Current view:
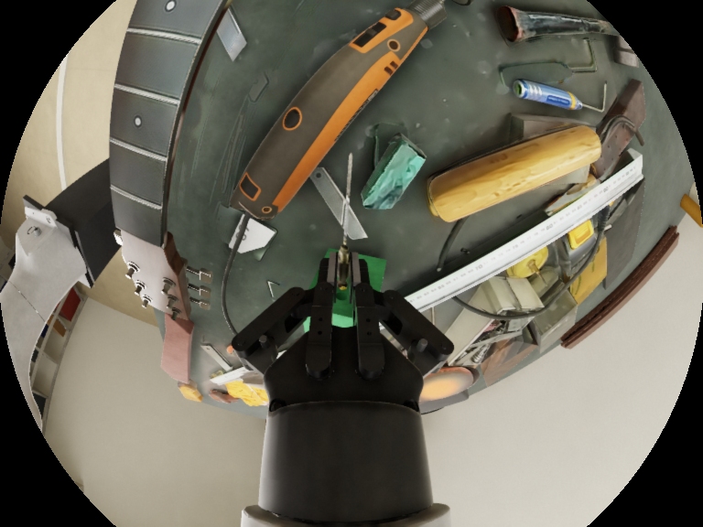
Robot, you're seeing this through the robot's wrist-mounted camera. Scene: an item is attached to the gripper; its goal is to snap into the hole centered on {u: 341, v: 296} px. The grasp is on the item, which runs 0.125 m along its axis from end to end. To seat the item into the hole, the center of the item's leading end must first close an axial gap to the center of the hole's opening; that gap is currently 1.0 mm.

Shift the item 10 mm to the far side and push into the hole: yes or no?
No. That move goes the wrong way. Tilt the item's tail end 5° to the far side, pivoting on its leading end. Move the item 10 mm to the near side. Then guide it straight in.
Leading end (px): [342, 287]
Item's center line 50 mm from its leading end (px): [344, 247]
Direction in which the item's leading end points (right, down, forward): [-0.06, 0.67, 0.74]
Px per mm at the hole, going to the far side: 0.9
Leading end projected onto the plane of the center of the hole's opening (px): [342, 288]
